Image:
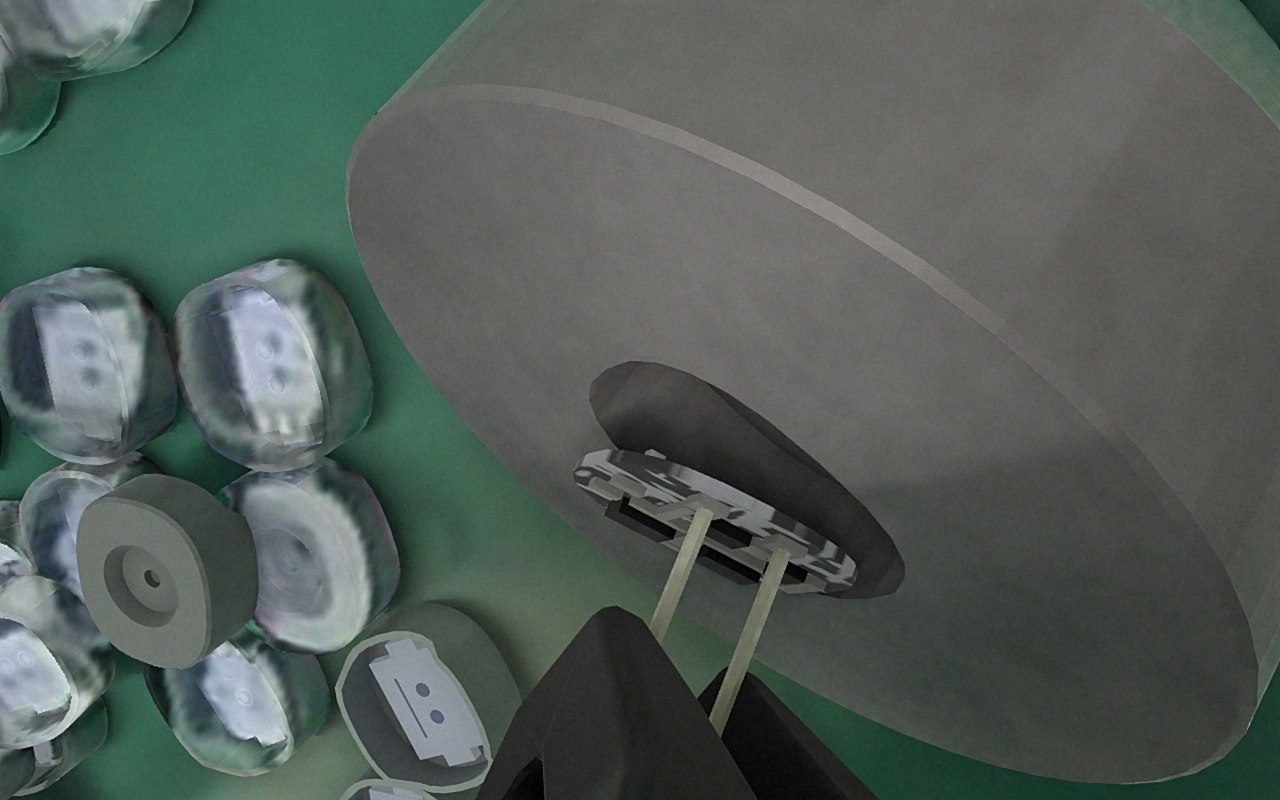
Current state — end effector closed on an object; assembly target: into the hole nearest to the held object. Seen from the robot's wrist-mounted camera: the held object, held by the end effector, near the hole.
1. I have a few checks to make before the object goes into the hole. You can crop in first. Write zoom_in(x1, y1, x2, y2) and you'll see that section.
zoom_in(470, 240, 990, 760)
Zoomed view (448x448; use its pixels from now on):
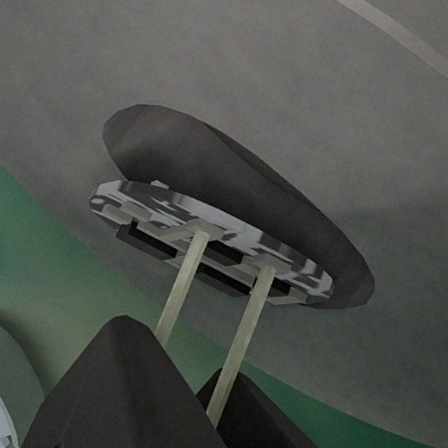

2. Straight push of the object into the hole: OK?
No. Tilt the object's rear end 12.4 degrees to the left and 5.0 degrees toward the viewer, pivoting on its leading end. Then guide it straight in.
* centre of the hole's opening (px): (233, 212)
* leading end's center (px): (215, 228)
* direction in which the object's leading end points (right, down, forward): [0.38, -0.87, 0.31]
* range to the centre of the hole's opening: 11.9 cm
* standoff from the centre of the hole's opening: 1.8 mm
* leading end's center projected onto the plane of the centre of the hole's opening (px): (225, 214)
